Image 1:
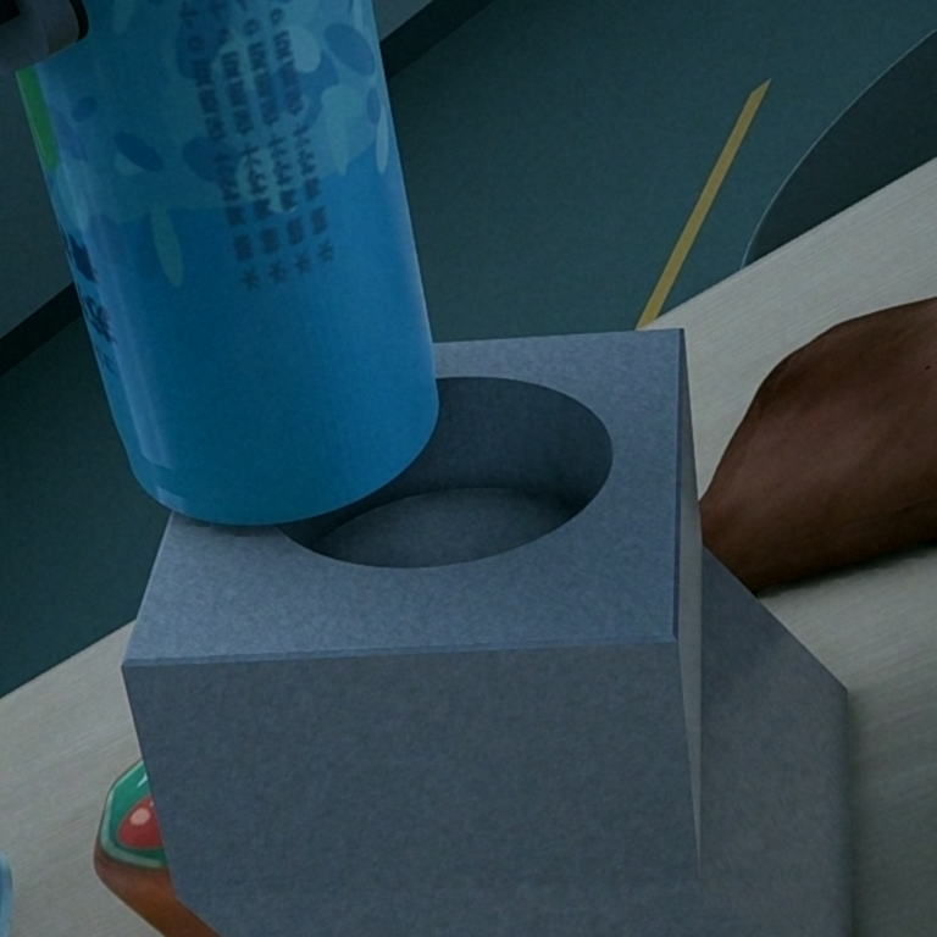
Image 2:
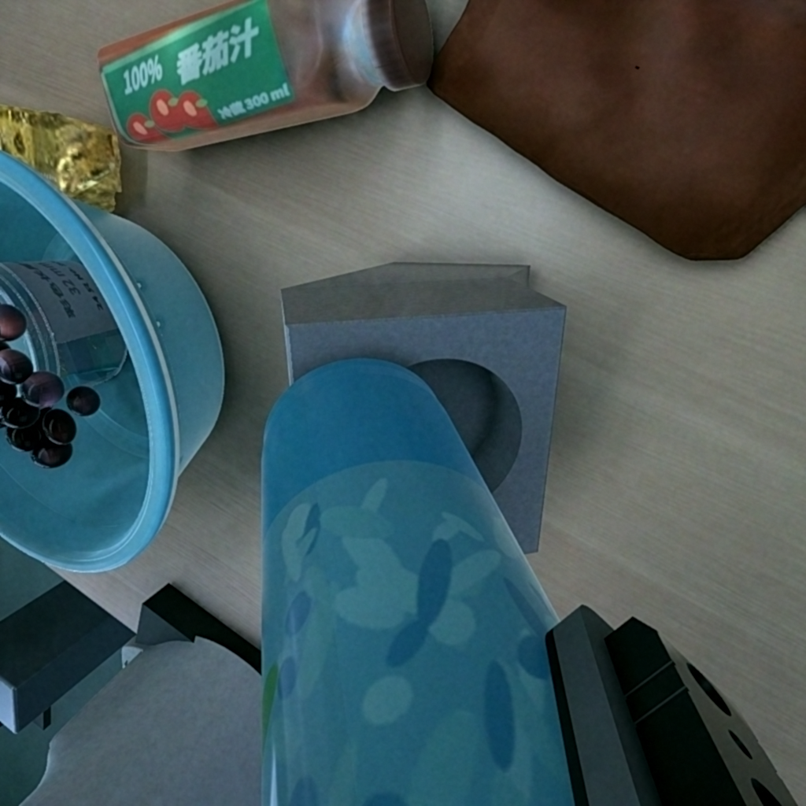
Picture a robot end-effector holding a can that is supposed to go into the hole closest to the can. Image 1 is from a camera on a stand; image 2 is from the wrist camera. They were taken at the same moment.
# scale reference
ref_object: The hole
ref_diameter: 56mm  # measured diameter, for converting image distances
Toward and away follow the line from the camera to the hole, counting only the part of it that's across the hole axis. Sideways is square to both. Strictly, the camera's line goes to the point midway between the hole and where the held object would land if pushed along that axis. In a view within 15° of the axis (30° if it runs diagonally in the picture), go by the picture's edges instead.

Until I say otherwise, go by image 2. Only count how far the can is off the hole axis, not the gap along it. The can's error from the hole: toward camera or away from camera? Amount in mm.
Toward camera, 16.6 mm.
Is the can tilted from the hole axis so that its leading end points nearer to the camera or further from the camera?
nearer
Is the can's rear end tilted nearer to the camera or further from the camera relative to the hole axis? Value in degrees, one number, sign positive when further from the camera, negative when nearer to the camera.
6
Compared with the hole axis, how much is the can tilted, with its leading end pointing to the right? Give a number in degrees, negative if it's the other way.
3
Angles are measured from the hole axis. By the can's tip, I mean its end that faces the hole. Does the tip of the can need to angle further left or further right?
Further left
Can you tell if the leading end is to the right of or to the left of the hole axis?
left
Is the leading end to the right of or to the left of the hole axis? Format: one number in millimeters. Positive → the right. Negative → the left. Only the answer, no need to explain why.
-20.6
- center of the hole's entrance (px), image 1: [437, 466]
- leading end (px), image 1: [283, 423]
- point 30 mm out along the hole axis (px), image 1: [412, 301]
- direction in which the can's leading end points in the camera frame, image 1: [0.13, 0.77, 0.63]
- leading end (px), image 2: [356, 439]
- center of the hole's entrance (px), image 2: [436, 445]
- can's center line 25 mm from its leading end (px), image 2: [371, 496]
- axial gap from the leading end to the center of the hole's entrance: 5.0 mm
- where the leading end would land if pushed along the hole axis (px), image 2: [353, 431]
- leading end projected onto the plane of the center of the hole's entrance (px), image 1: [288, 449]
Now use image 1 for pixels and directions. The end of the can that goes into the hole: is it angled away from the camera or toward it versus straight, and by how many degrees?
Away from the camera, 7°
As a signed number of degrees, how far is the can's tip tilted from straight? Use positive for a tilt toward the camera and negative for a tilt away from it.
-7°
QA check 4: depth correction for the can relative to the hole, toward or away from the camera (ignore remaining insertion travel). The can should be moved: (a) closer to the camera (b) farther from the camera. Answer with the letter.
a
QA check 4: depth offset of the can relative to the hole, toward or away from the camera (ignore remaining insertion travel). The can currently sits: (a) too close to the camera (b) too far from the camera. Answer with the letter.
b
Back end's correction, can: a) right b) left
a
